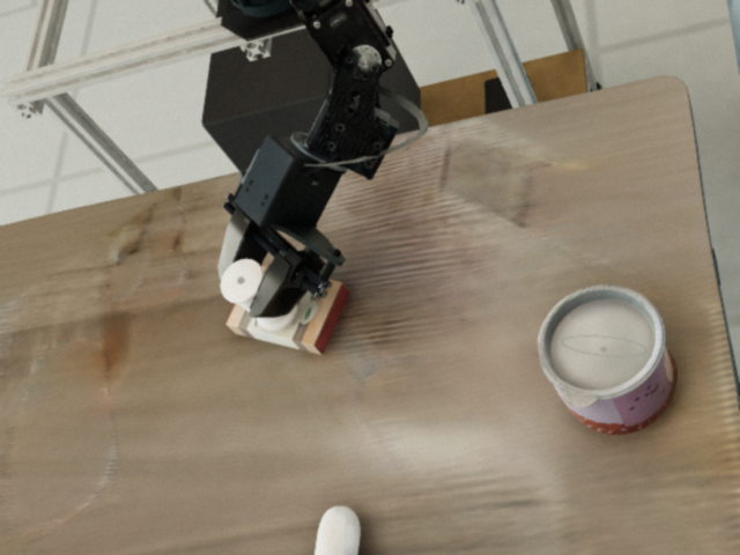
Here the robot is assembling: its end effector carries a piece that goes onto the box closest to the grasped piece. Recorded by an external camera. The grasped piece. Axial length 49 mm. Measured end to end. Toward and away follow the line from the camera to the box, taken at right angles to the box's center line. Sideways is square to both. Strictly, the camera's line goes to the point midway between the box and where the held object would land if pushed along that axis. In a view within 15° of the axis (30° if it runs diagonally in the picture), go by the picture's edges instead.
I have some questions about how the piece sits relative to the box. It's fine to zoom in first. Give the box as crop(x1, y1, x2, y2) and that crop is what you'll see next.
crop(190, 210, 420, 440)
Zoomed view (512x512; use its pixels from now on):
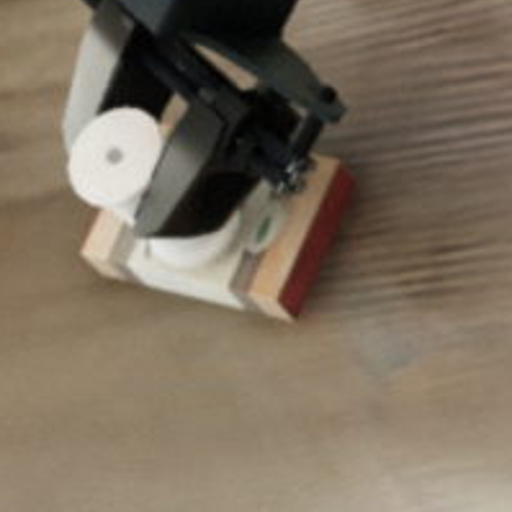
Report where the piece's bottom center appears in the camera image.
(195, 221)
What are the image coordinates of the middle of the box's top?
(206, 206)
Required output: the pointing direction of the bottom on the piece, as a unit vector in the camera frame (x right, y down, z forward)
[0.39, 0.40, 0.83]
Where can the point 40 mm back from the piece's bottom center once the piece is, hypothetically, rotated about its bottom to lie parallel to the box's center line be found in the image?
(133, 155)
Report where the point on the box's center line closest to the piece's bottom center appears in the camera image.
(199, 198)
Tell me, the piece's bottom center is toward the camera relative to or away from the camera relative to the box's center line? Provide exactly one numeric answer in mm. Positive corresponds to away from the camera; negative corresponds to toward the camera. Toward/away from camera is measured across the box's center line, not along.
-5.3
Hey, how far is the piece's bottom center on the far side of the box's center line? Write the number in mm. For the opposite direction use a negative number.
-5.3
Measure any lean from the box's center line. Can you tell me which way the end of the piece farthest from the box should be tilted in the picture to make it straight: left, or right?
Right
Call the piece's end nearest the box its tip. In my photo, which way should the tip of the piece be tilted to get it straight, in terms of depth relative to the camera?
Toward the camera
